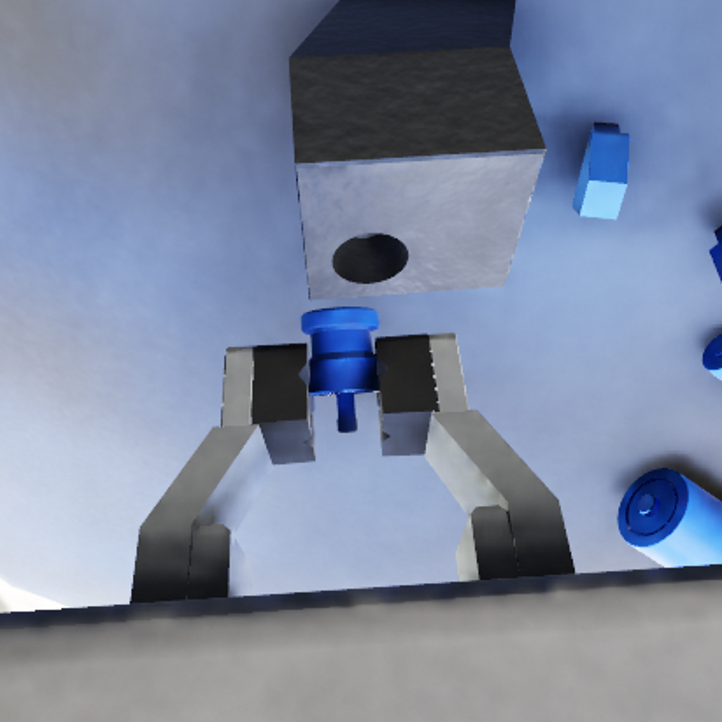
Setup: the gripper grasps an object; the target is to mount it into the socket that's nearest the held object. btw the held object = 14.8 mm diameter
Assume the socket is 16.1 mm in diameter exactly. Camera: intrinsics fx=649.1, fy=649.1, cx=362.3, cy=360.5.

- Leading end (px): (339, 313)
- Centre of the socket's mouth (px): (370, 259)
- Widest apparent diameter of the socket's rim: 77 px
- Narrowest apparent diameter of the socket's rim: 50 px
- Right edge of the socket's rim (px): (408, 255)
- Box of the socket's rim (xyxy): [332, 233, 408, 283]
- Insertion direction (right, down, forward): [-0.09, -0.85, 0.52]
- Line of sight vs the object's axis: 81°
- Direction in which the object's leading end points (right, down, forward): [-0.07, -0.99, 0.08]
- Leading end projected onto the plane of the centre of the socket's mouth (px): (333, 245)
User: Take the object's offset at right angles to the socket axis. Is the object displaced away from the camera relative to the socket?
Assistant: No
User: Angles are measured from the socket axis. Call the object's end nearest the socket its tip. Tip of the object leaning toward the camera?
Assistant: Yes
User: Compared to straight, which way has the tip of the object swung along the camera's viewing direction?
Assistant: Toward the camera
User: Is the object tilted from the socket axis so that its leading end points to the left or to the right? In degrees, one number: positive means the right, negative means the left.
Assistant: +3
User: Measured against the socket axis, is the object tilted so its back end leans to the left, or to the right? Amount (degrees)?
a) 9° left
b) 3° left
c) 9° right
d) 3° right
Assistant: b
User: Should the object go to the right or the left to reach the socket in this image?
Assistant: The right
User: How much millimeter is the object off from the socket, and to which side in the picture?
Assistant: 7.3 mm to the left
